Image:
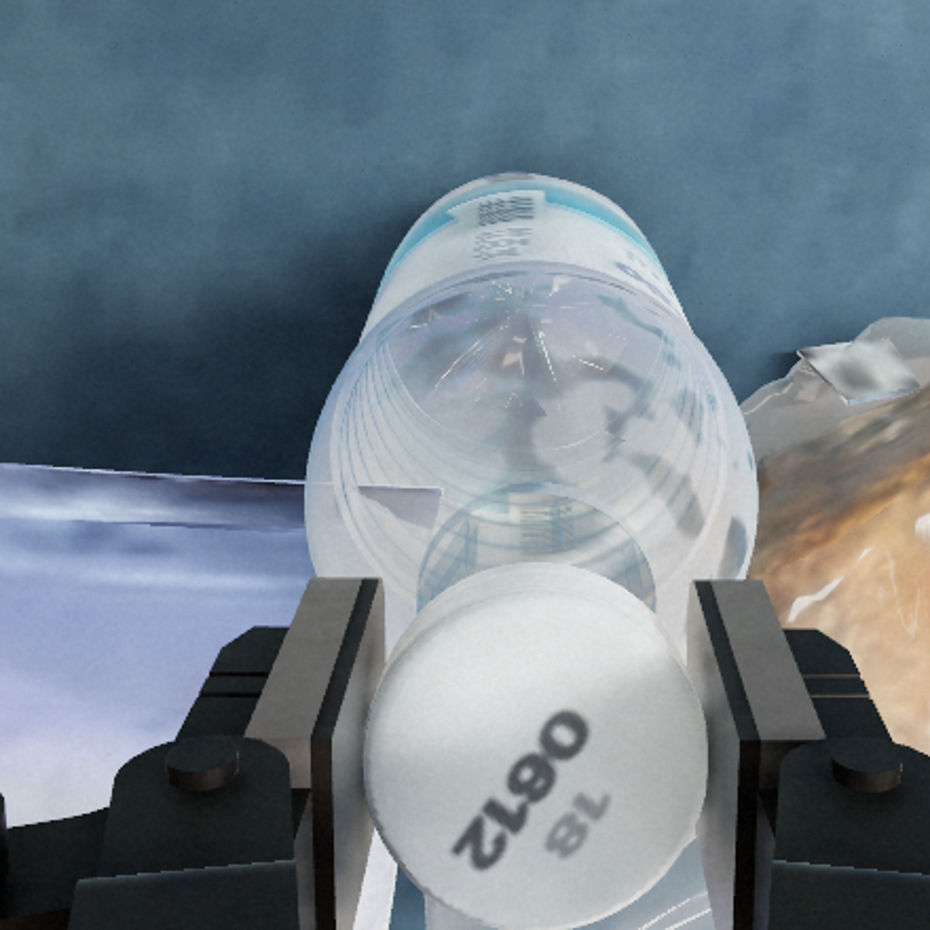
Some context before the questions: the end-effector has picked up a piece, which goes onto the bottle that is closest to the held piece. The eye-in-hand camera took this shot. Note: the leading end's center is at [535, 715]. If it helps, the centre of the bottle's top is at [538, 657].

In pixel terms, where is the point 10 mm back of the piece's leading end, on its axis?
[535, 746]

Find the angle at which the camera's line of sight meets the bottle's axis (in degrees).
25.2°

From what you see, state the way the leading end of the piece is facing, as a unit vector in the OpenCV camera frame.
[-0.03, -0.05, 1.00]

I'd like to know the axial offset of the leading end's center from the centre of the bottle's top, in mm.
5.7 mm

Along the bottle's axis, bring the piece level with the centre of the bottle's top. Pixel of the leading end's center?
[534, 688]

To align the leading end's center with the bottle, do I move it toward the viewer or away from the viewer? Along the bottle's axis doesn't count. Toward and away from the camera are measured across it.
toward

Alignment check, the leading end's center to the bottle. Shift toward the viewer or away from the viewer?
toward

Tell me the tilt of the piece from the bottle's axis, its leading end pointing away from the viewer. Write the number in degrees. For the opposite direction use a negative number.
+11.6

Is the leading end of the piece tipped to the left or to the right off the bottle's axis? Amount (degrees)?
right, 0.4°

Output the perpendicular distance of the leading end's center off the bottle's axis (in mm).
3.4 mm
